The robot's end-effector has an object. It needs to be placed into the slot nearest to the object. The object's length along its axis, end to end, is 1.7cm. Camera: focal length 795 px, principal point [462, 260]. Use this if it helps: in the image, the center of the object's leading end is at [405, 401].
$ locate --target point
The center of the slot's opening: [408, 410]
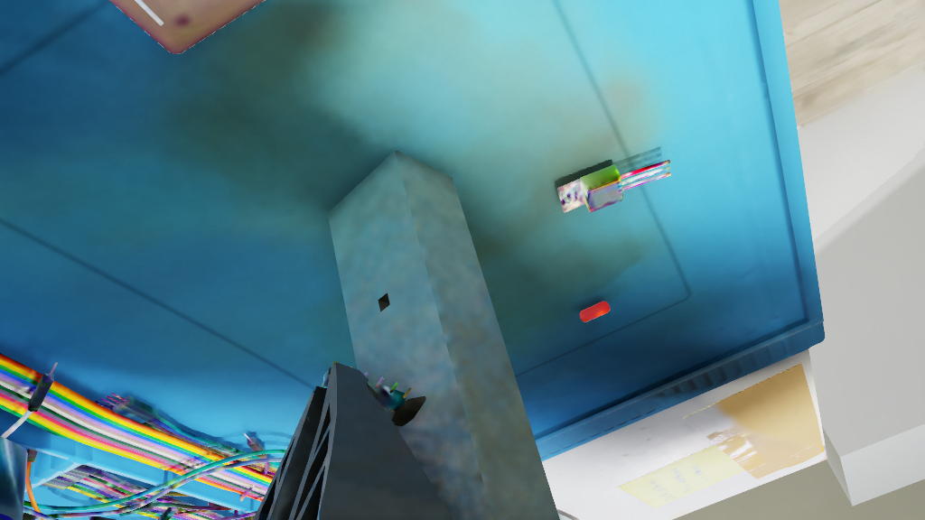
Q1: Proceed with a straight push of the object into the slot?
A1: No. Tilt the object's rear end 8° toward the bottom of the picture and 14° nearer to the camera, pivoting on its leading end. Shift the object 2 mm toward the bottom of the picture. Then guide it straight in.

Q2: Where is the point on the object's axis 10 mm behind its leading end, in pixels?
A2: [360, 385]

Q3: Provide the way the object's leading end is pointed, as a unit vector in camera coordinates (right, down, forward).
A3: [0.80, 0.39, 0.46]

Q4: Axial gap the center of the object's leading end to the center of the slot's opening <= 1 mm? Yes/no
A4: yes

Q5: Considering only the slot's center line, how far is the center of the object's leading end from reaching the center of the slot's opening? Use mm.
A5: 1 mm

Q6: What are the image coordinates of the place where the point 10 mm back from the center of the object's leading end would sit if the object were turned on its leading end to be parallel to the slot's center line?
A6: [365, 393]

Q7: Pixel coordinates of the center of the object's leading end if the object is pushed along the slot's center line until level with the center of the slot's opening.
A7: [407, 402]
